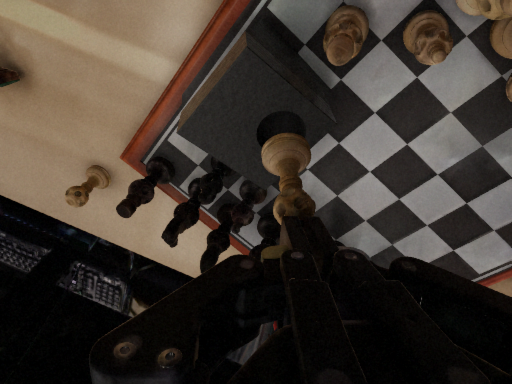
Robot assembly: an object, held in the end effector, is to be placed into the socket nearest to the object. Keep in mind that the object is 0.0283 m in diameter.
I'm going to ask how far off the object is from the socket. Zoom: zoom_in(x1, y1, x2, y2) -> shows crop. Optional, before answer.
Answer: zoom_in(170, 40, 400, 270)
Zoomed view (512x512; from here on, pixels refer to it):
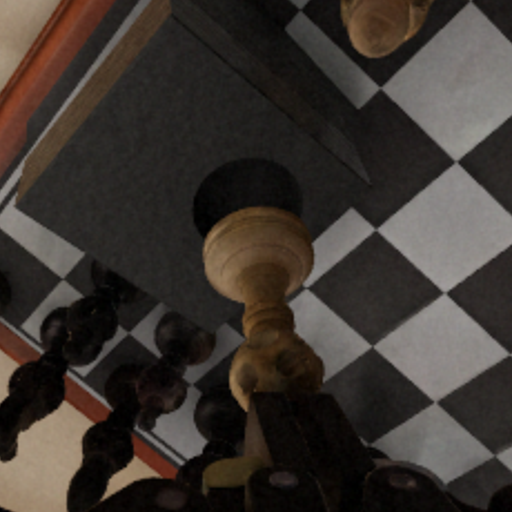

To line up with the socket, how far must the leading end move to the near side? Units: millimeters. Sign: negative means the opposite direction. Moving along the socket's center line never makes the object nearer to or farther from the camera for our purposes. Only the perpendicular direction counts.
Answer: -10.2

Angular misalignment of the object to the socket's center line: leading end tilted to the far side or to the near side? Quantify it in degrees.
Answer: 9 deg to the near side

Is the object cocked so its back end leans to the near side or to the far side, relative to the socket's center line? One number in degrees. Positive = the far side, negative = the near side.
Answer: 9

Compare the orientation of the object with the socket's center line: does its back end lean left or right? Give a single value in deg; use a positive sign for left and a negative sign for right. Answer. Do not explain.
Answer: 3

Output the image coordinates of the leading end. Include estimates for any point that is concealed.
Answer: (257, 246)

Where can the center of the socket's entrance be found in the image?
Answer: (247, 208)

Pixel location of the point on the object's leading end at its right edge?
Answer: (310, 236)

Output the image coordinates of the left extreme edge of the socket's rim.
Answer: (193, 221)

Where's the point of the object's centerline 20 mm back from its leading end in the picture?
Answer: (265, 301)

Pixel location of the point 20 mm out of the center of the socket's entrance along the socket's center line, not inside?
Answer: (255, 244)

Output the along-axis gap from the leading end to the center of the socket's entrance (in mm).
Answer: 36.5

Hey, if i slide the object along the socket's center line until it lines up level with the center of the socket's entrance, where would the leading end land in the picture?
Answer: (242, 179)
